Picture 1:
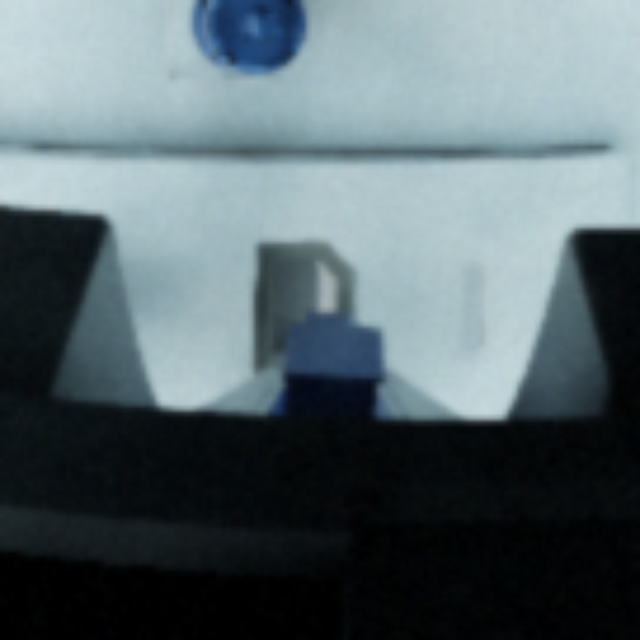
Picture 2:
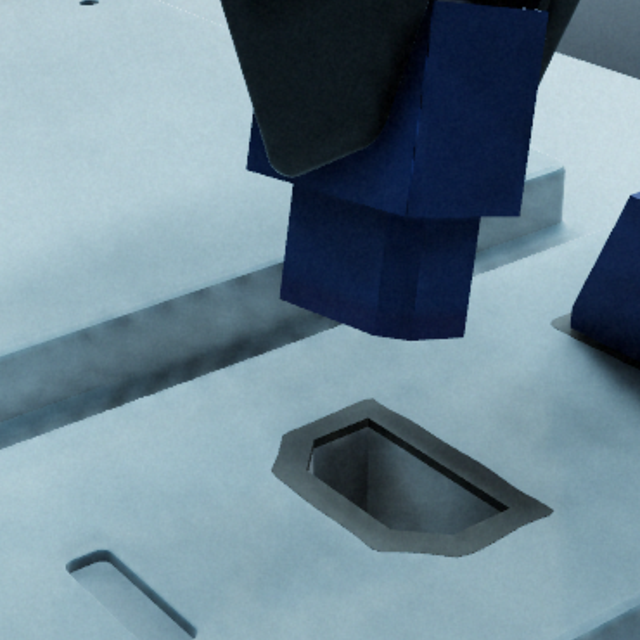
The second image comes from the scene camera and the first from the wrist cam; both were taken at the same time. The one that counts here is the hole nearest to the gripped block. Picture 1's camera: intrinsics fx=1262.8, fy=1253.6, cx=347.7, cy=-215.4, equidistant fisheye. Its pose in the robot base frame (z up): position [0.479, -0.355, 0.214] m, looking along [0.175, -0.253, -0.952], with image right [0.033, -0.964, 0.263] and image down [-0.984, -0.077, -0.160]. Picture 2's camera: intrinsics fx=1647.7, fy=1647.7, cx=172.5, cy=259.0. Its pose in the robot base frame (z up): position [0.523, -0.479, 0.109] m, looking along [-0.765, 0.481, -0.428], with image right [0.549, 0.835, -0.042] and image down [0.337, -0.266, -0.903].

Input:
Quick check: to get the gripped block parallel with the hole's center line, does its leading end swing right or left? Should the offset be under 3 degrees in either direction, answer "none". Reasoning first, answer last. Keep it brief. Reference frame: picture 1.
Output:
Leading end at (332,365)
10 mm back along its center line: (331,394)
If it were straight, that would be at (351,385)
The difference has a component of 19.3 px left
At about 7.35 px/mm, that's 19.3 / 7.35 = 2.6 mm
Its rear end leans asin(2.6 / 10) = 15° that way, so its leading end points right
Answer: left
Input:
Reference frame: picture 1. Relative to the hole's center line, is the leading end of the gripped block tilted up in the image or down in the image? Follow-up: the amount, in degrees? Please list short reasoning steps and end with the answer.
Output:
Leading end at (332,365)
10 mm back along its center line: (331,394)
If it were straight, that would be at (351,385)
The difference has a component of 8.2 px down in the image
At about 6.88 px/mm, that's 8.2 / 6.88 = 1.2 mm
Its rear end leans asin(1.2 / 10) = 7° that way, so its leading end points up in the image
Answer: up, 7 degrees
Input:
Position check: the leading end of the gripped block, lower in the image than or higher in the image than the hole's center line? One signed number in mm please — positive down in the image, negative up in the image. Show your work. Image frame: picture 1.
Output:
Leading end at (332,365), hole at (304,316)
Gap along the axis ≈ 14.6 mm
Pushed straight in, it lands at (307,338)
Its miss has a component of 22.3 px down in the image
Scale that way ≈ 6.19 px/mm
Offset = 22.3 / 6.19 = 3.6 mm
Answer: +3.6
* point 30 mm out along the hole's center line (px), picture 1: (358,372)
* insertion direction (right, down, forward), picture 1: [-0.26, 0.16, 0.95]
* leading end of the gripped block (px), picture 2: (361,315)
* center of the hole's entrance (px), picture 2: (392,479)
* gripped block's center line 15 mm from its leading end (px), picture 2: (384,138)
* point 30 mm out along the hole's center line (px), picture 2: (398,155)
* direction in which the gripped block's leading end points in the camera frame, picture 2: [-0.11, 0.98, 0.19]
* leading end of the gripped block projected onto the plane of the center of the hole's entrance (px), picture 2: (360,463)
